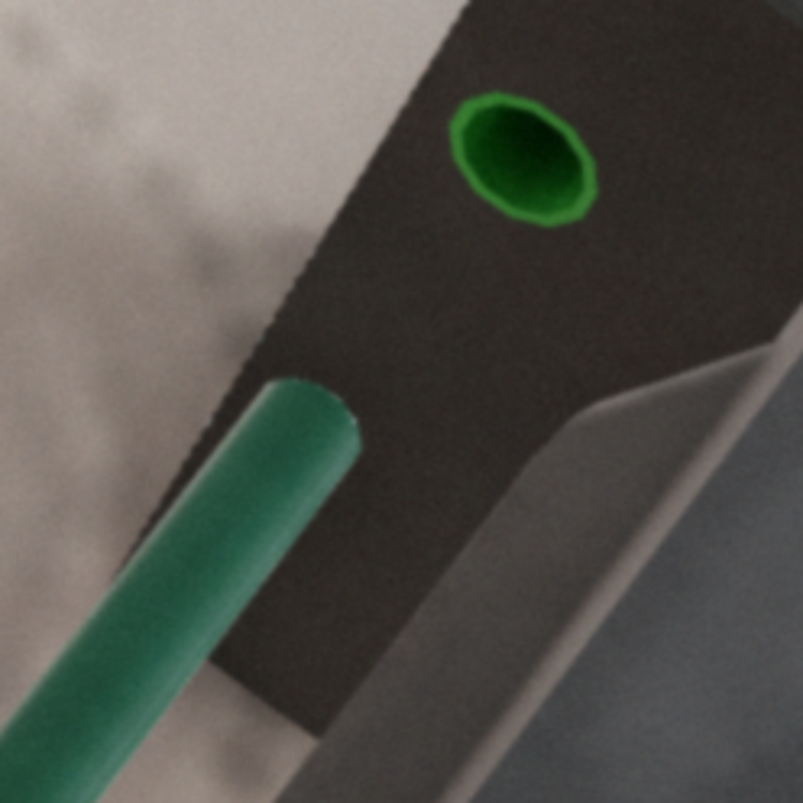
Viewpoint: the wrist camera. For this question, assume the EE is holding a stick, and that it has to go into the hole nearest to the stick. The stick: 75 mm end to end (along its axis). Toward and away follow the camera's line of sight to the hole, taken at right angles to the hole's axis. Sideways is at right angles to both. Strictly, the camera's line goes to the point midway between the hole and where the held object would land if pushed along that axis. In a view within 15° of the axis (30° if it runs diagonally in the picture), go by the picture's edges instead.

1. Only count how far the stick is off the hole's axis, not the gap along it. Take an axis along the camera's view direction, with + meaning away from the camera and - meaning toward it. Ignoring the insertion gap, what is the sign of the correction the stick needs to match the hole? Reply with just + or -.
-
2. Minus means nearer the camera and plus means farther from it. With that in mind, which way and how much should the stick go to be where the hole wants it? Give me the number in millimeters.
-2.4 mm
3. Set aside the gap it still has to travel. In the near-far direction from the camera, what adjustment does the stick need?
Move it nearer the camera.
